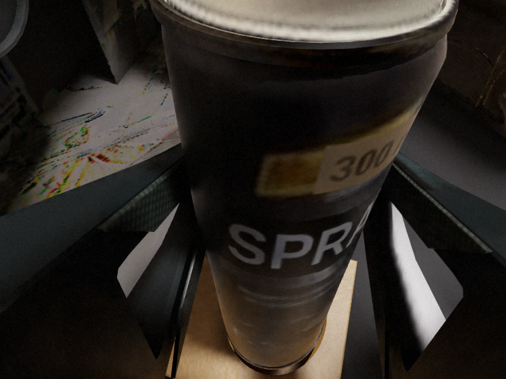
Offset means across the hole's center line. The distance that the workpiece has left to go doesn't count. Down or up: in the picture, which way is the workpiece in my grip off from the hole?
up

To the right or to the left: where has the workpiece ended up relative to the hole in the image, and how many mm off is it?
To the left, 0.8 mm

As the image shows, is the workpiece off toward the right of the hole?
No

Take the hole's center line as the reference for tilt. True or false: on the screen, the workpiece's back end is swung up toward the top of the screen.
True

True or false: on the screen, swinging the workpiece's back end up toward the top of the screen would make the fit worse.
True
